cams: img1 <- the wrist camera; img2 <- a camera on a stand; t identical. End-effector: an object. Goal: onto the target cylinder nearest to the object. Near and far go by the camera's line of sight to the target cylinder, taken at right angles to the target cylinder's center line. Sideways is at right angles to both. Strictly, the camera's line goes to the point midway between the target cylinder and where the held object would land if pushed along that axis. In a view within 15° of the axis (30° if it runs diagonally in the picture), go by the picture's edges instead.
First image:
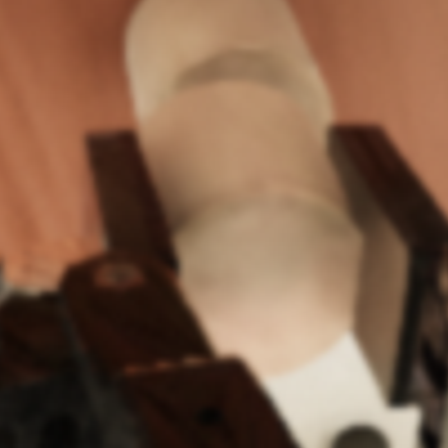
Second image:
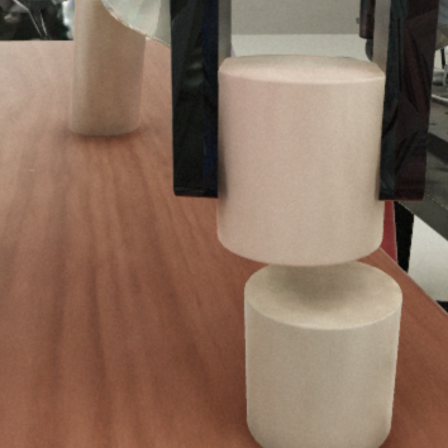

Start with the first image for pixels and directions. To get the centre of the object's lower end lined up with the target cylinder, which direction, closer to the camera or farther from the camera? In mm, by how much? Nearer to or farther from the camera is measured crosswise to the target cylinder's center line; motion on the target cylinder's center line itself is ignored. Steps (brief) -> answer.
The first image: leading end at (221, 170), target cylinder at (240, 134)
The second image: leading end at (300, 235), target cylinder at (323, 287)
Let g be the gap along the axis, d the offset away from the first image's camera, and s the offset to the right in the first image
s ≈ -4.1 mm
In the first image it looks 4.0 mm out along the axis: 0.55 g + 0.84 d + 0.02 s = 4.0
In the second image it looks 9.0 mm out along the axis: 0.89 g - 0.42 d + 0.17 s = 9.0
Solving: g = 10.1 mm, d = -1.7 mm
So: farther, 1.7 mm
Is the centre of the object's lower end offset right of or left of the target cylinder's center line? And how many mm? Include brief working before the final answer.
Leading end at (221, 170), target cylinder at (240, 134)
Gap along the axis ≈ 10.0 mm
Pushed straight on, it lands at (210, 133)
Its miss has a component of 27.9 px left
Scale that way ≈ 6.75 px/mm
Offset = 27.9 / 6.75 = 4.1 mm
So: left, 4.1 mm
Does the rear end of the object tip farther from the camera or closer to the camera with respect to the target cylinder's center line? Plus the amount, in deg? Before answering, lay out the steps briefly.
If it were straight, the object would be seen about 35° from end-on
It's seen about 33° from end-on
Its rear end leans 35 - 33 = 2° closer to the camera, so its leading end points farther from the camera
So: closer, 2 deg
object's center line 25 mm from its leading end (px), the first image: (255, 273)
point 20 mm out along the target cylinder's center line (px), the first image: (266, 210)
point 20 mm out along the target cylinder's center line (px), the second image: (327, 183)
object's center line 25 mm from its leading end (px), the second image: (304, 92)
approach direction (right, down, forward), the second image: [-0.03, 0.90, 0.43]
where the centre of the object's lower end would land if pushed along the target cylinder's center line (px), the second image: (298, 286)
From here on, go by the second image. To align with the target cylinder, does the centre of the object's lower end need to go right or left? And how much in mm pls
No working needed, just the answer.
right, 4.5 mm
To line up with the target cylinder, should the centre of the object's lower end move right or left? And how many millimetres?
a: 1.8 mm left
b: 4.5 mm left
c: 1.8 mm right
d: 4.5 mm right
d
